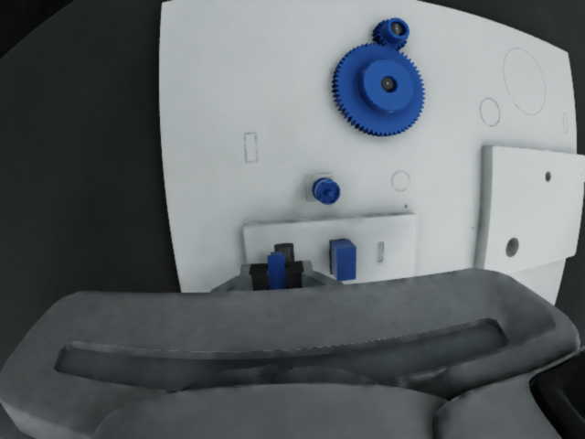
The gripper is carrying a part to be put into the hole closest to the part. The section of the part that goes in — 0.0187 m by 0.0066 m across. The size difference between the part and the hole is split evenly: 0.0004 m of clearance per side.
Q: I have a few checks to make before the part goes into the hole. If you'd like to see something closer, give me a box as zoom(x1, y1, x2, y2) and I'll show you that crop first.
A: zoom(240, 210, 340, 310)
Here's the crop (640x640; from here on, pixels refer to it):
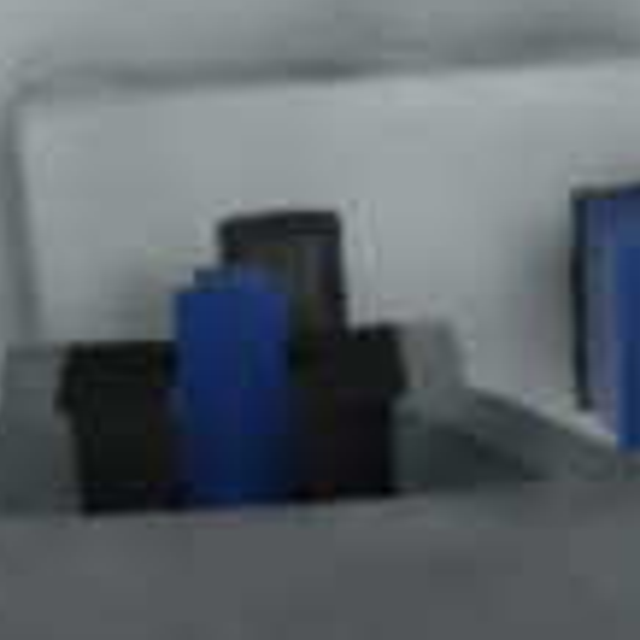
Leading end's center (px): (235, 358)
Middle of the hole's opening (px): (285, 329)
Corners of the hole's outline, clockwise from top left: (241, 239), (318, 234), (328, 416), (254, 421)
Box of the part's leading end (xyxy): [192, 262, 276, 450]
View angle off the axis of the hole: 21°
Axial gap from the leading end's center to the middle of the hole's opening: 10.4 mm
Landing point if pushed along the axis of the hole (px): (232, 320)
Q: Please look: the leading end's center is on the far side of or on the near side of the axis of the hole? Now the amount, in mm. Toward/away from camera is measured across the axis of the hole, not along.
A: Near side, 1.5 mm
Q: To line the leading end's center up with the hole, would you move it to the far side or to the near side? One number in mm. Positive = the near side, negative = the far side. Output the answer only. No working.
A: -1.5
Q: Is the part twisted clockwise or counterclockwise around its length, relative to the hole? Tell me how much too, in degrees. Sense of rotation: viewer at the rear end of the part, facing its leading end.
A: 0°
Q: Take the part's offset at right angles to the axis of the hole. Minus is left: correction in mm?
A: 5.2 mm
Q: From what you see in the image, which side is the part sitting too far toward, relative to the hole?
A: The left
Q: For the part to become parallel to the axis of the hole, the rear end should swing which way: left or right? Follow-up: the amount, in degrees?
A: Right, 1°
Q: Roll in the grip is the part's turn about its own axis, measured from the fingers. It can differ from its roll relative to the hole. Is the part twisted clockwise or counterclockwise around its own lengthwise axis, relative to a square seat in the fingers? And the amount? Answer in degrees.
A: 0°
